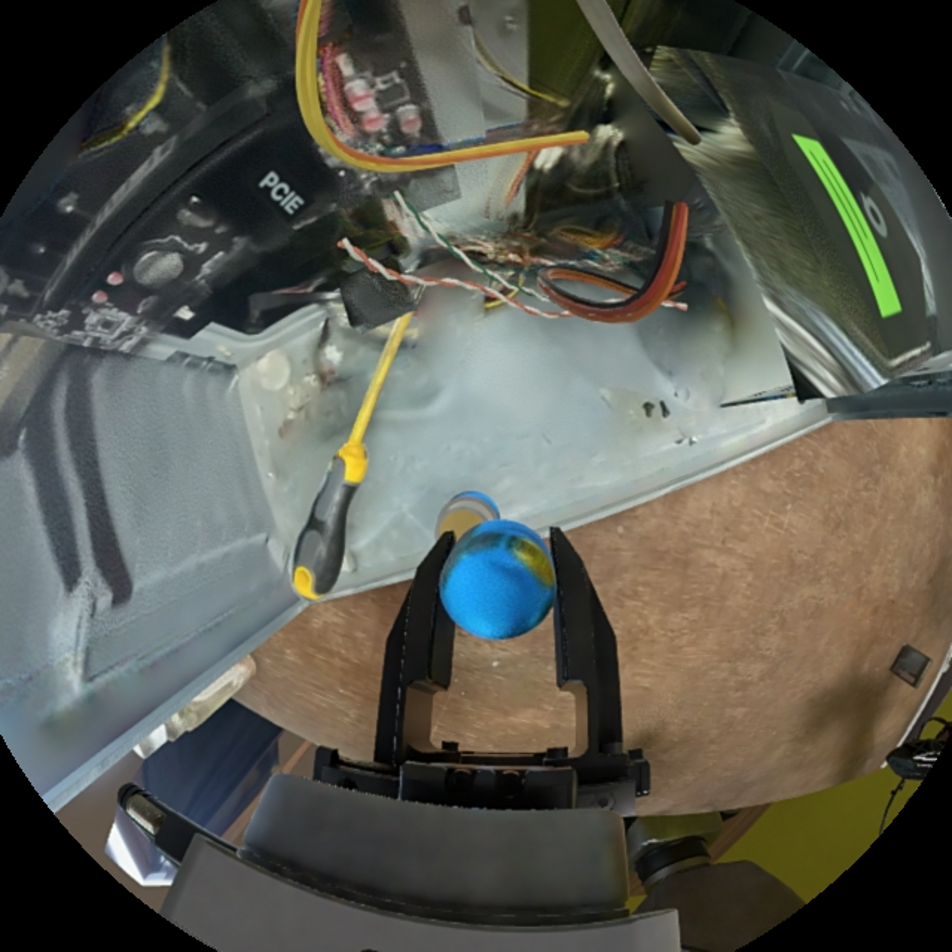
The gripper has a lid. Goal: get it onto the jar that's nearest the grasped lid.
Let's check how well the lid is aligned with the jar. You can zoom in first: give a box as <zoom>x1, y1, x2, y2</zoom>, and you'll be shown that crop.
<zoom>380, 440, 600, 660</zoom>
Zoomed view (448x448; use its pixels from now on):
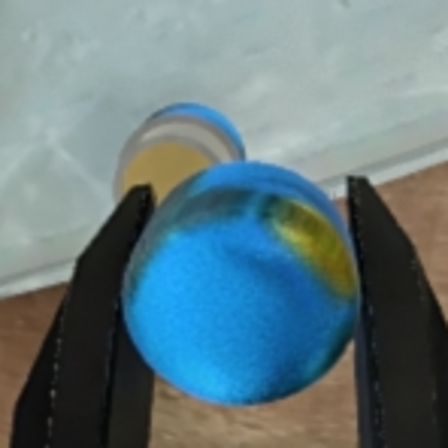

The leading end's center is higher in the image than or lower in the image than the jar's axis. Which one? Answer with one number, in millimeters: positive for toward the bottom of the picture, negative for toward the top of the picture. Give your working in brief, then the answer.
Leading end at (247, 260), jar at (171, 193)
Gap along the axis ≈ 50.5 mm
Pushed straight on, it lands at (253, 185)
Its miss has a component of 8.9 px toward the top of the picture
Scale that way ≈ 4.32 px/mm
Offset = 8.9 / 4.32 = 2.1 mm
Final answer: -2.1

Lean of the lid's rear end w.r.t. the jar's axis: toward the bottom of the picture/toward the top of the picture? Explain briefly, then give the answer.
Leading end at (247, 260)
10 mm back along its center line: (243, 286)
If it were straight, that would be at (245, 282)
The difference has a component of 4.0 px toward the bottom of the picture
At about 6.32 px/mm, that's 4.0 / 6.32 = 0.6 mm
Its rear end leans asin(0.6 / 10) = 3° that way, so its leading end points toward the top of the picture
Final answer: down

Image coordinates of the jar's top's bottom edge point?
(171, 250)

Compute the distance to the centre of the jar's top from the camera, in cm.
17.2 cm

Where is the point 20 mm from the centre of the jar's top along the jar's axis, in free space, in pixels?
(158, 217)

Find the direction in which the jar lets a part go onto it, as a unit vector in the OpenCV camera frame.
[0.09, -0.09, 0.99]
